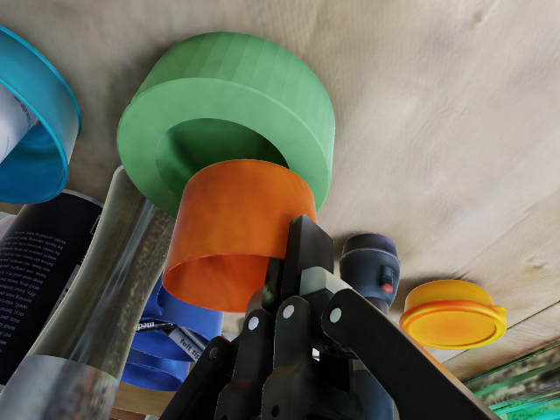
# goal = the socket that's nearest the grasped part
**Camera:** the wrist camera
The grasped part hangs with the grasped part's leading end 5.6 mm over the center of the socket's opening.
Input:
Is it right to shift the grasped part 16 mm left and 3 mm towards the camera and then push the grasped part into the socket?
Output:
No. Tilt the grasped part's back end 10 degrees left and 6 degrees towards the camera, pivoting on its leading end. Then make that move, and push it straight in.
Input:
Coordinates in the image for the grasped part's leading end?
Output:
(249, 195)
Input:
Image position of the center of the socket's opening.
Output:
(223, 175)
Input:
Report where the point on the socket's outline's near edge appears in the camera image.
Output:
(236, 122)
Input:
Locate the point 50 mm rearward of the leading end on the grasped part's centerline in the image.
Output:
(244, 287)
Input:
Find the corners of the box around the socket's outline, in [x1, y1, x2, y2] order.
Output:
[155, 118, 291, 219]
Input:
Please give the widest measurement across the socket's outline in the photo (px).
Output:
140 px
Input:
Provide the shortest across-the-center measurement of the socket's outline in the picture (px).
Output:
94 px
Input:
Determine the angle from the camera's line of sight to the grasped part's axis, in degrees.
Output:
56 degrees
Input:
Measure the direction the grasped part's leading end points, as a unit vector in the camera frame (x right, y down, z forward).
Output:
[0.01, -0.85, 0.53]
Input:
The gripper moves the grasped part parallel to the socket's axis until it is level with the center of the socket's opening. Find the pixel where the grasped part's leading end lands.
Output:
(251, 187)
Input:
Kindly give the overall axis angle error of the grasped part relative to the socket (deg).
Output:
11 degrees
